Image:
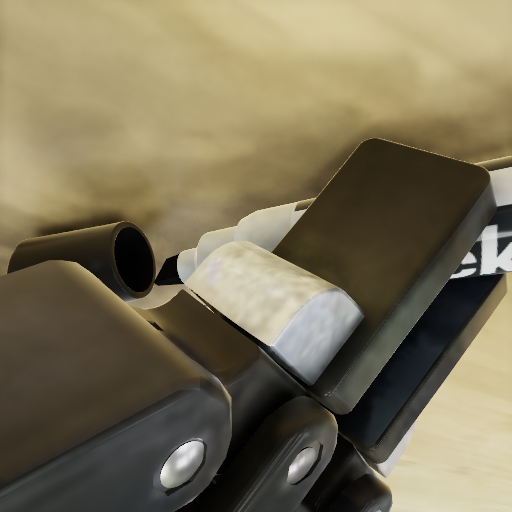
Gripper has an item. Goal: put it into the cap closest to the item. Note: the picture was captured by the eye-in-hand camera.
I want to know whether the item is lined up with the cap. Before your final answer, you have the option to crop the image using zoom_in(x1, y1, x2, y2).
zoom_in(60, 190, 250, 380)
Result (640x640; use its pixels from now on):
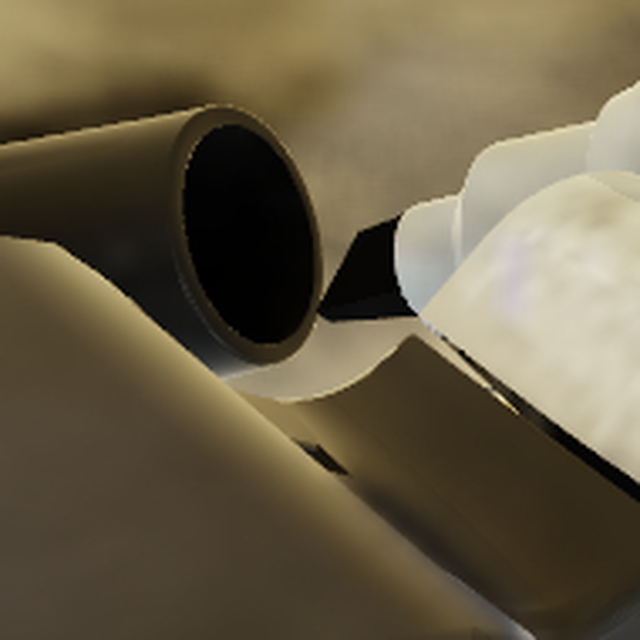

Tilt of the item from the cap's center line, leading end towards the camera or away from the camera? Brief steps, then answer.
If it were straight, the item would be seen about 59° from end-on
It's seen about 56° from end-on
Its rear end leans 59 - 56 = 3° towards the camera, so its leading end points away from the camera
=> away

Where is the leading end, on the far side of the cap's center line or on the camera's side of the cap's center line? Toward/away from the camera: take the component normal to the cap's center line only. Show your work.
Leading end at [325, 294], cap at [252, 234]
Gap along the axis ≈ 2.8 mm
Pushed straight in, it lands at [285, 303]
Its miss has a component of 16.0 px away from the camera
Scale that way ≈ 9.25 px/mm
Offset = 16.0 / 9.25 = 1.7 mm
=> far side

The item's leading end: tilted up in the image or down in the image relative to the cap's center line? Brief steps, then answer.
Leading end at [325, 294]
10 mm back along its center line: [473, 270]
If it were straight, that would be at [476, 259]
The difference has a component of 9.0 px down in the image
At about 17.7 px/mm, that's 9.0 / 17.7 = 0.5 mm
Its rear end leans asin(0.5 / 10) = 3° that way, so its leading end points up in the image
=> up

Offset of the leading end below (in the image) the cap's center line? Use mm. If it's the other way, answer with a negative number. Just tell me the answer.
4.4

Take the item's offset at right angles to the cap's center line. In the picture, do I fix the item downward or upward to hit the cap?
Fix it upward in the picture.
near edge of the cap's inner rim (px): [188, 246]
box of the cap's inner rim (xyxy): [183, 124, 314, 344]
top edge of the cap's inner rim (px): [225, 123]
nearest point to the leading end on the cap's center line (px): [292, 224]
